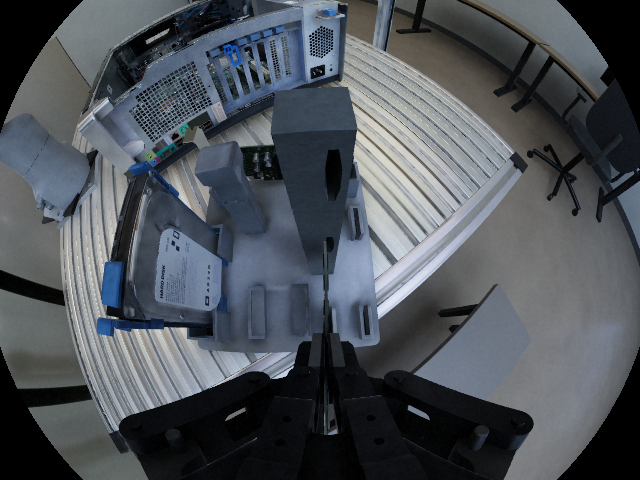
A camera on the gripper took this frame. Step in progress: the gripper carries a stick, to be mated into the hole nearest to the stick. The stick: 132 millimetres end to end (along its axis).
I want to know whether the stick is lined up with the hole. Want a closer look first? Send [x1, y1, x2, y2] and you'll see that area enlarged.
[140, 140, 430, 430]
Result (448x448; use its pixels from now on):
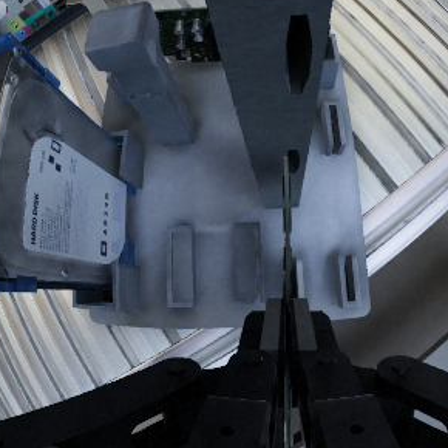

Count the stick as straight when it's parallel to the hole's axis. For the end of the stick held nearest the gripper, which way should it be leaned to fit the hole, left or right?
right

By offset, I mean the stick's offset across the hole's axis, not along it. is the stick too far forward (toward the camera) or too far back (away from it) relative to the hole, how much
too far forward, 7.3 mm

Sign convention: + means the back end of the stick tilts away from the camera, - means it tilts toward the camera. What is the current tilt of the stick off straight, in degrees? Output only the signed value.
+2

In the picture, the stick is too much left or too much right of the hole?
Too much left

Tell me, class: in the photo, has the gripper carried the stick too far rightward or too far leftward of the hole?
It has carried it too far leftward.

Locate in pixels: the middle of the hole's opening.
(292, 162)

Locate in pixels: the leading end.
(285, 166)

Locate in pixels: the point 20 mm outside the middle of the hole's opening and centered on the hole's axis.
(295, 207)

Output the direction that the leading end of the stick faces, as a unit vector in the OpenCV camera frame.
[0.00, -0.95, 0.30]

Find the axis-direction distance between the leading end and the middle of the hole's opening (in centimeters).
0.38 cm

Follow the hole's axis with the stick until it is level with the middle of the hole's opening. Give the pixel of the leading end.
(285, 158)

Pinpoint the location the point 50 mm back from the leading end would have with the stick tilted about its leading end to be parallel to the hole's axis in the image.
(293, 289)
